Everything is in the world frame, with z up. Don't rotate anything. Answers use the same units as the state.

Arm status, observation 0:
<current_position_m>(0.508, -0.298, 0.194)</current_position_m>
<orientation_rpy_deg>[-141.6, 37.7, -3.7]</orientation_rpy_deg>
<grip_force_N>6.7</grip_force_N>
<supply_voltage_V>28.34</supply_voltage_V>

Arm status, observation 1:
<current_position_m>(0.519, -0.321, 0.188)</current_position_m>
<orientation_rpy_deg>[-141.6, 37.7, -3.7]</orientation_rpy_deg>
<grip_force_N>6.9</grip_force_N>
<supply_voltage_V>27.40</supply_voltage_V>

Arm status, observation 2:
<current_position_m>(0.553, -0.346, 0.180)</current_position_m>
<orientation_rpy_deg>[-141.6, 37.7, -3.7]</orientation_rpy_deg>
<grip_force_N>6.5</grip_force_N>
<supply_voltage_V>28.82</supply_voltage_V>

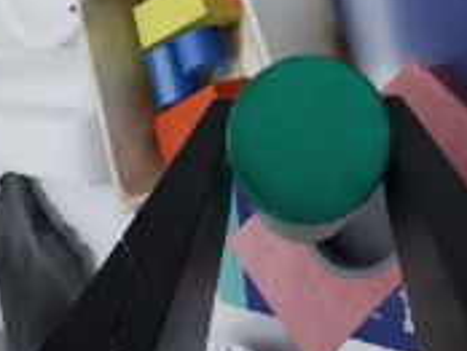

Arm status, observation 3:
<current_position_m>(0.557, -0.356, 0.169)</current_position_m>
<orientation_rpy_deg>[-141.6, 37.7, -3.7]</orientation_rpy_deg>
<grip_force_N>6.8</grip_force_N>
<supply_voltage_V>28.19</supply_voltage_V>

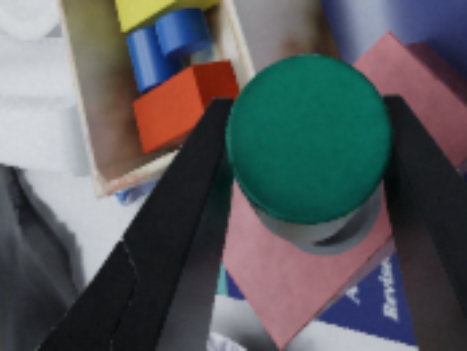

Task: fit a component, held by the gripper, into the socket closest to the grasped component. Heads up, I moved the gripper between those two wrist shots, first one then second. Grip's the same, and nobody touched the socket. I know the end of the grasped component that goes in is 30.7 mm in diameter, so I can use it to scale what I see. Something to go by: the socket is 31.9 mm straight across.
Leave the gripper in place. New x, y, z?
(0.557, -0.356, 0.169)
